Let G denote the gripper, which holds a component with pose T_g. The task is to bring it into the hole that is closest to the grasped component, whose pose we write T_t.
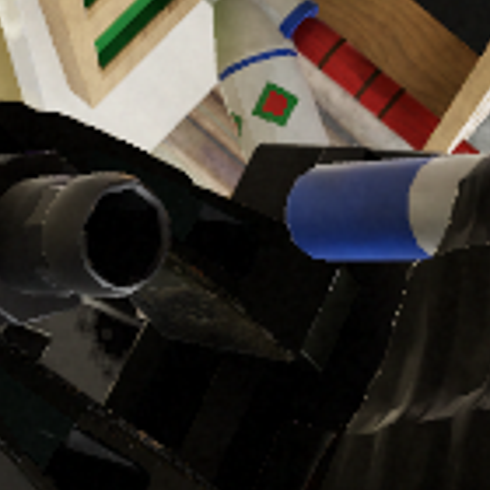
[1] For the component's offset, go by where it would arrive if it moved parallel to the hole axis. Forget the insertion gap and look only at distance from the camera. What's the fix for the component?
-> Move it away from the camera.
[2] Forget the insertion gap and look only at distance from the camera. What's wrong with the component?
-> Too close to the camera.
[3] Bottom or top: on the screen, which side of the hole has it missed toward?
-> top
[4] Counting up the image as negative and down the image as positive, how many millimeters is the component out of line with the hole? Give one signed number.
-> -1.6 mm
